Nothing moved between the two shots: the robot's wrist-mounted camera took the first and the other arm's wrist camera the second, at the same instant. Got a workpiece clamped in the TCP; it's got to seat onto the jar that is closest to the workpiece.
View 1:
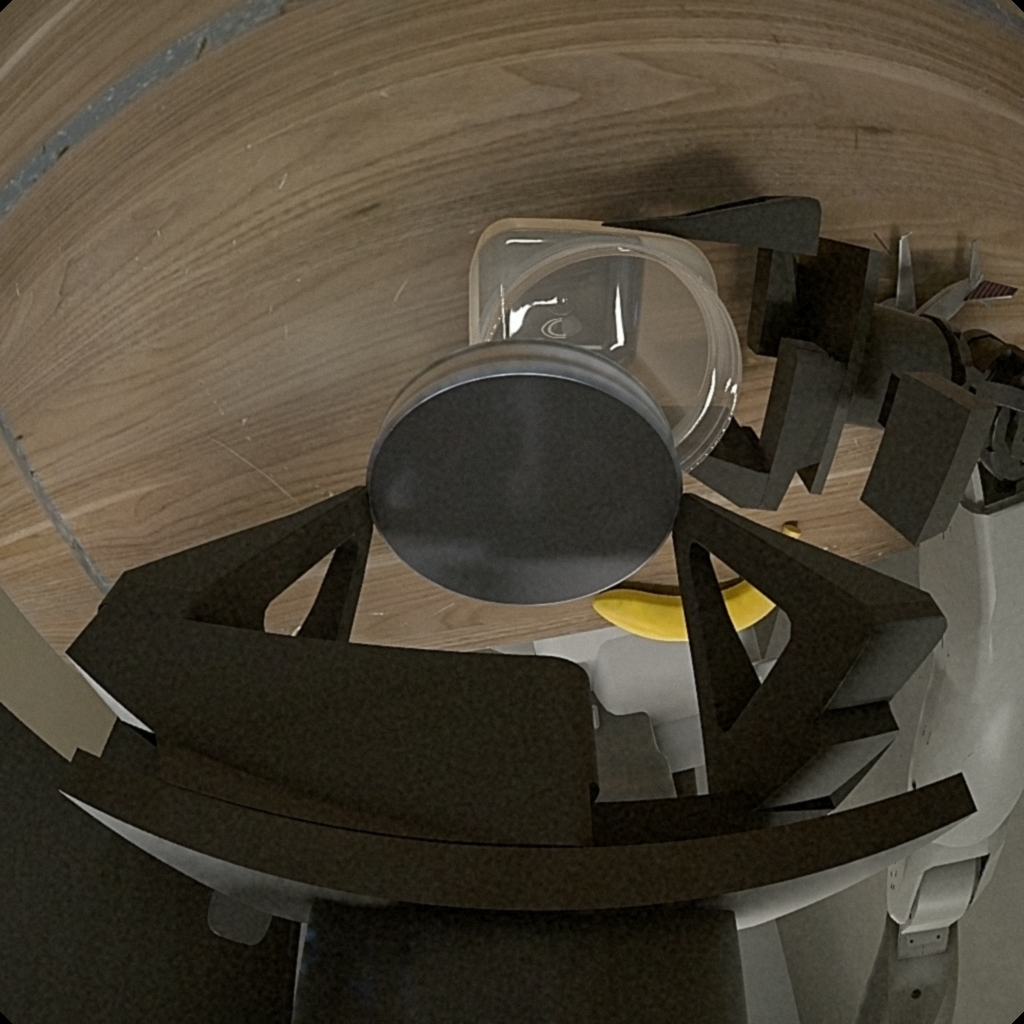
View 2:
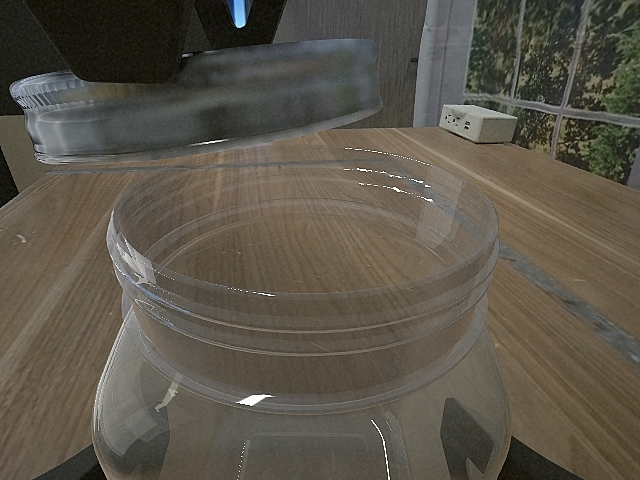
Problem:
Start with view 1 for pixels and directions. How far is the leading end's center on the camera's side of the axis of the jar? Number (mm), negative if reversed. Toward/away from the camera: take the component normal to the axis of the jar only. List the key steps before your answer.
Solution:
View 1: leading end at [524, 476], jar at [617, 389]
View 2: leading end at [223, 124], jar at [307, 188]
Let g be the gap along the axis, d the offset away from view 1's camera, and s the offset to the right in view 1
s ≈ -32.6 mm
In view 1 it looks 7.8 mm out along the axis: 0.43 g + 0.87 d + 0.24 s = 7.8
In view 2 it looks 17.0 mm out along the axis: 0.94 g - 0.11 d - 0.34 s = 17.0
Solving: g = 7.9 mm, d = 14.0 mm
So: -14.0
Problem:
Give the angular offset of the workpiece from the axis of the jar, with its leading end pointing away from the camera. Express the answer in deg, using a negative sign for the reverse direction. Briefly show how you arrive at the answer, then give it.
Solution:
Leading end at [524, 476]
10 mm back along its center line: [524, 500]
If it were straight, that would be at [526, 496]
The difference has a component of 3.3 px farther from the camera
At about 3.1 px/mm, that's 3.3 / 3.1 = 1.1 mm
Its rear end leans asin(1.1 / 10) = 6° that way, so its leading end points closer to the camera
So: -6
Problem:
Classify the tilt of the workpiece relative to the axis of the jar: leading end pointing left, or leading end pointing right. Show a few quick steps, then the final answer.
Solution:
Leading end at [524, 476]
10 mm back along its center line: [524, 500]
If it were straight, that would be at [526, 496]
The difference has a component of 3.9 px left
At about 3.69 px/mm, that's 3.9 / 3.69 = 1.1 mm
Its rear end leans asin(1.1 / 10) = 6° that way, so its leading end points right
So: Right
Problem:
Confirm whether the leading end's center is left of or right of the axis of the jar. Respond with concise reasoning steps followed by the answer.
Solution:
Leading end at [524, 476], jar at [617, 389]
Gap along the axis ≈ 8.0 mm
Pushed straight on, it lands at [522, 462]
Its miss has a component of 112.6 px left
Scale that way ≈ 3.46 px/mm
Offset = 112.6 / 3.46 = 32.5 mm
So: Left
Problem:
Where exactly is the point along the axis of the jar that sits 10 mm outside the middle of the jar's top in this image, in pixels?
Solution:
[625, 403]
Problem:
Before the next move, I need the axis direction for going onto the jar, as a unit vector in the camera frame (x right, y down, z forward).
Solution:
[-0.04, -0.59, 0.81]
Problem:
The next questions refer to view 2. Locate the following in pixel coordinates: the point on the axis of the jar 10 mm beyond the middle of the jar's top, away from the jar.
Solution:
[307, 142]
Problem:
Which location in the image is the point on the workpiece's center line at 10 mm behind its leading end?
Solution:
[214, 85]
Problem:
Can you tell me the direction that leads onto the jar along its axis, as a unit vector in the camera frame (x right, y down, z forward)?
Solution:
[-0.02, 0.88, 0.48]
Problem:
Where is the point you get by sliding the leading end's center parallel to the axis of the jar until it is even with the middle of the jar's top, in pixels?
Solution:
[226, 153]
